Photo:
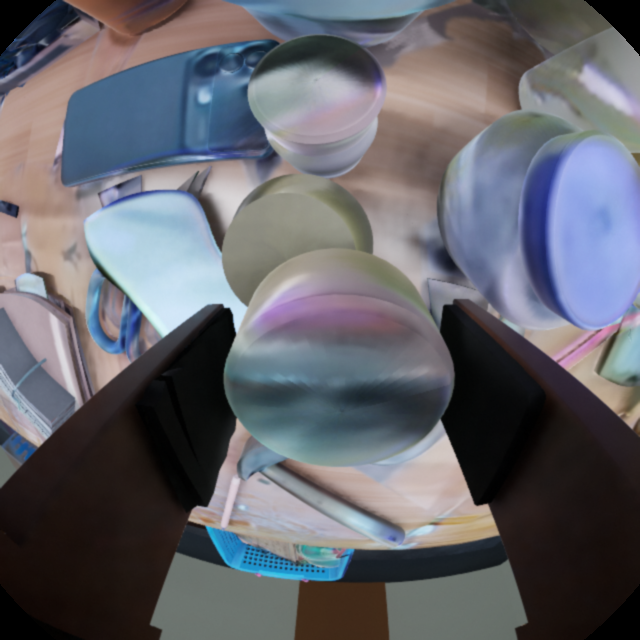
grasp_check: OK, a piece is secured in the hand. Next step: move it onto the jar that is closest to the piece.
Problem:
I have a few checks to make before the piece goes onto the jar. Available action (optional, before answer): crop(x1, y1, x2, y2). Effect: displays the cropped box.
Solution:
crop(200, 70, 550, 420)
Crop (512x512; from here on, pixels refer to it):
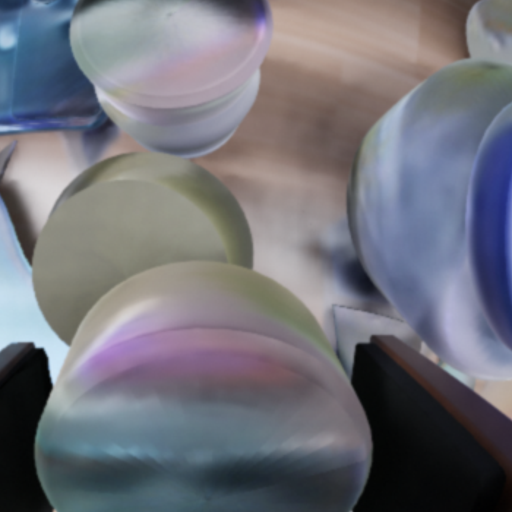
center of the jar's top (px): [127, 277]
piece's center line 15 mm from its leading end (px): [203, 459]
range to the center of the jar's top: 8.0 cm
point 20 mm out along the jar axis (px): [107, 302]
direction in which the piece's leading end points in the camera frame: [0.03, -0.53, 0.85]
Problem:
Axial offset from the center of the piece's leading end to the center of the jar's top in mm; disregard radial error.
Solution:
Hard to tell when looking along the axis: probably 7 to 18 mm. A side view would settle it.
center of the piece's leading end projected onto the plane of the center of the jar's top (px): [200, 368]
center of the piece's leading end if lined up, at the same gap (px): [115, 292]
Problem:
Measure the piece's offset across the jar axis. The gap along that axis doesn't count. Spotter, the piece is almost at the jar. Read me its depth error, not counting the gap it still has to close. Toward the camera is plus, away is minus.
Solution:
-14.7 mm
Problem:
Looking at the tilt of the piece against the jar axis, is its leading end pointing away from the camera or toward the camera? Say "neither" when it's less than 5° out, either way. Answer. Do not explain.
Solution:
toward
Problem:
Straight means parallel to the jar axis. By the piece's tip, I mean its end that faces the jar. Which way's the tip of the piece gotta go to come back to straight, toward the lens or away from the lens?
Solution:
Away
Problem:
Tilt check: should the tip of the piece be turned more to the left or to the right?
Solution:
right
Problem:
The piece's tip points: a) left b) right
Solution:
a
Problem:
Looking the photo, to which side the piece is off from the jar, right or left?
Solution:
Right
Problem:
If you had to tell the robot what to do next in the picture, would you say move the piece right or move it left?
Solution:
I'd say move it left.
